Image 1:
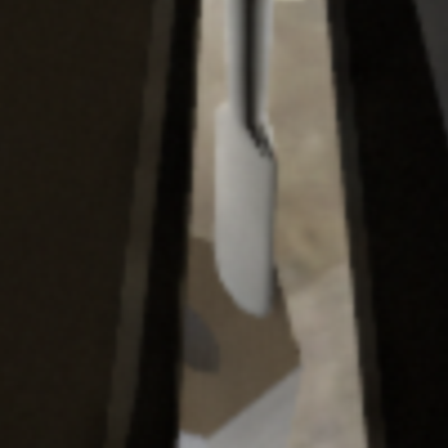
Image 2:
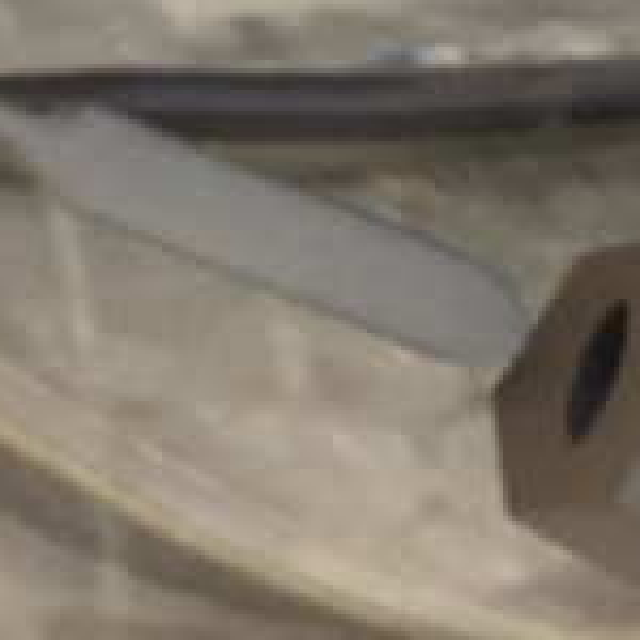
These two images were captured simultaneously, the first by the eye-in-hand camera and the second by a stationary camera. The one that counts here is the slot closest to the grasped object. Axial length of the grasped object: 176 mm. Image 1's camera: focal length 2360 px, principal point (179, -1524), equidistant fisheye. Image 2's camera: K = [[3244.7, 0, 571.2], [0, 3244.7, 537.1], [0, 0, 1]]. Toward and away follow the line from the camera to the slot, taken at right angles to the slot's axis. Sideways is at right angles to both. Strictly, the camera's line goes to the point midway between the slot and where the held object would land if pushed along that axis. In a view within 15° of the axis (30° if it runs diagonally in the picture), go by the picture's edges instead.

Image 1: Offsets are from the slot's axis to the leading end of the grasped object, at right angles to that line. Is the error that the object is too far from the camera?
Yes

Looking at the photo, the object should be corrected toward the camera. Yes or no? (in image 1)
Yes

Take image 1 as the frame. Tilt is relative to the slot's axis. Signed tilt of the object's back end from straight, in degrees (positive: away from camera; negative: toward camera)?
+8°

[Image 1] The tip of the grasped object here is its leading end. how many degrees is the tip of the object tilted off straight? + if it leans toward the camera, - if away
+8°

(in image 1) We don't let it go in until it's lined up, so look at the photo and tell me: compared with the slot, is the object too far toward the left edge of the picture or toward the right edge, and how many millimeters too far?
Toward the right edge, 4.4 mm
